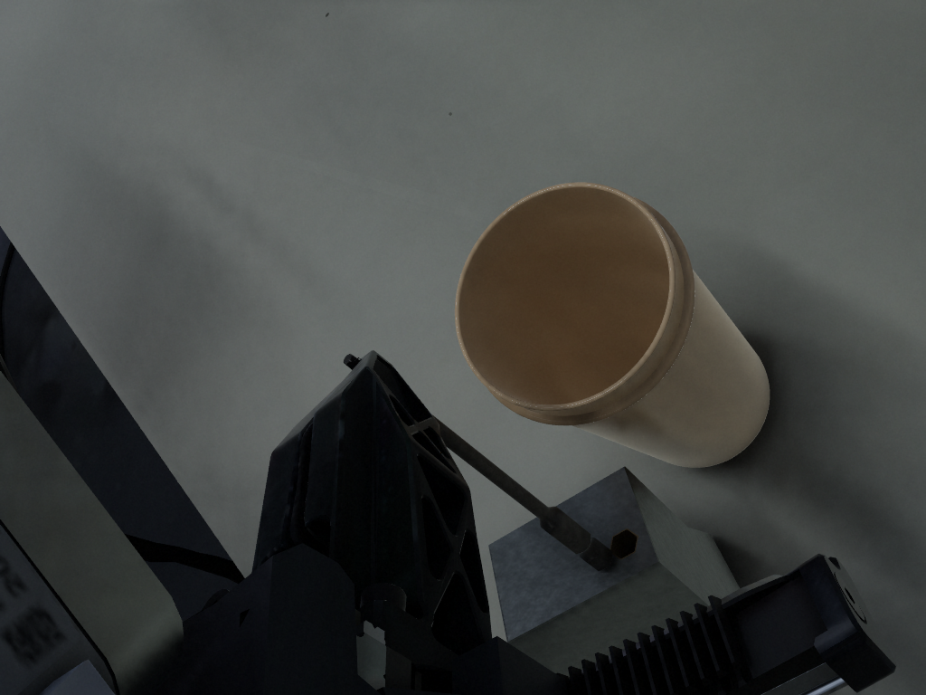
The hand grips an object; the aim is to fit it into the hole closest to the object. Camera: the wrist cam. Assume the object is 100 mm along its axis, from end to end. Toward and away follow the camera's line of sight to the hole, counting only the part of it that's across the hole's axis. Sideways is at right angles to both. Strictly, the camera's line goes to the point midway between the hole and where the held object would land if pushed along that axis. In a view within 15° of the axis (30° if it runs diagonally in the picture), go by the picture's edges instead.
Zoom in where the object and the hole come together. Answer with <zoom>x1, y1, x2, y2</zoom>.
<zoom>540, 480, 680, 620</zoom>
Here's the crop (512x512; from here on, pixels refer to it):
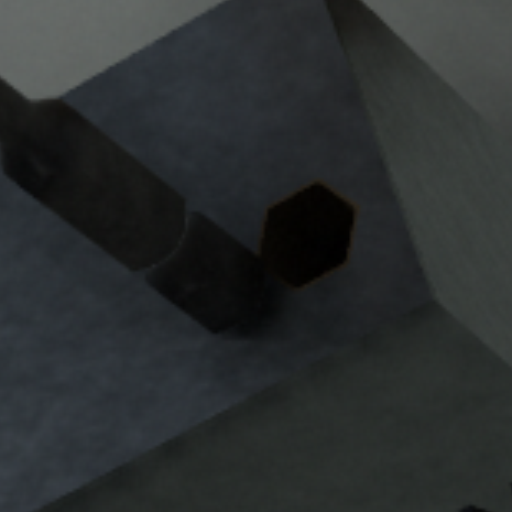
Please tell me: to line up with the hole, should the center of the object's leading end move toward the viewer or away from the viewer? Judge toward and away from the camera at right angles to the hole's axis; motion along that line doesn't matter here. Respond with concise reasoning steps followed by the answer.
Leading end at [231, 292], hole at [306, 234]
Gap along the axis ≈ 0.9 mm
Pushed straight in, it lands at [237, 297]
Its miss has a component of 14.1 px away from the viewer
Scale that way ≈ 11.24 px/mm
Offset = 14.1 / 11.24 = 1.3 mm
=> Toward
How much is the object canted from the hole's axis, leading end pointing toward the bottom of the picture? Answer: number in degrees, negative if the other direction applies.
-1
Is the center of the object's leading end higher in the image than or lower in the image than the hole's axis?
Lower
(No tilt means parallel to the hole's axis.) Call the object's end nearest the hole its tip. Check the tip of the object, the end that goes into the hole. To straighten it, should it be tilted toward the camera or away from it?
Toward the camera
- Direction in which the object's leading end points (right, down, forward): [0.59, 0.53, 0.60]
